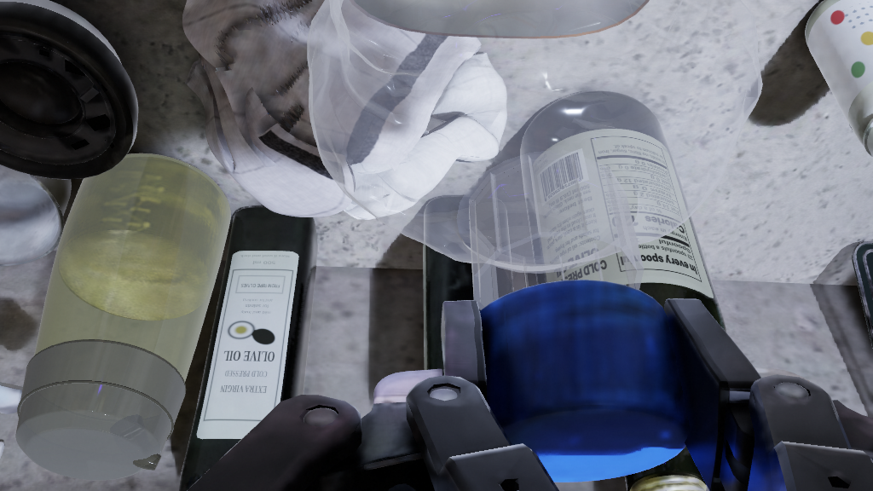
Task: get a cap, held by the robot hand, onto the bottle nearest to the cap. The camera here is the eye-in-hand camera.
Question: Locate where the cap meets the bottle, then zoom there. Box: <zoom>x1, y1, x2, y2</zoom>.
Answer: <zoom>410, 170, 730, 490</zoom>
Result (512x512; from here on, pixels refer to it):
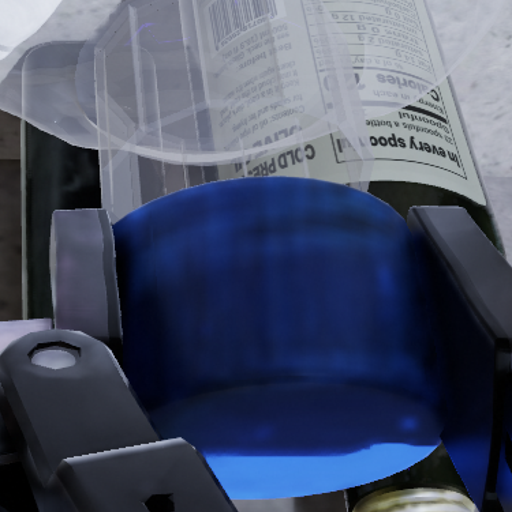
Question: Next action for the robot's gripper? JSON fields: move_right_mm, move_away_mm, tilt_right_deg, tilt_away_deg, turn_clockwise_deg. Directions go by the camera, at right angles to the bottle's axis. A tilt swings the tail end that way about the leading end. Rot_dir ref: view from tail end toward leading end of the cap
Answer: {"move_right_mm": -0.4, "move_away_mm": -5.4, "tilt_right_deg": 2, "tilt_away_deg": -7, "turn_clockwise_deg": 0}
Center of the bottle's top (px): [235, 187]
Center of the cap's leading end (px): [248, 255]
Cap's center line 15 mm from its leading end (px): [261, 360]
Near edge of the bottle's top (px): [222, 97]
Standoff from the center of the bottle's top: 7.4 mm
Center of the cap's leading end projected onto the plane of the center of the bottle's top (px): [242, 210]
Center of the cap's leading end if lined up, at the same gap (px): [242, 232]
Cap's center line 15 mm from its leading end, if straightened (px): [263, 354]
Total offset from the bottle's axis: 5.4 mm
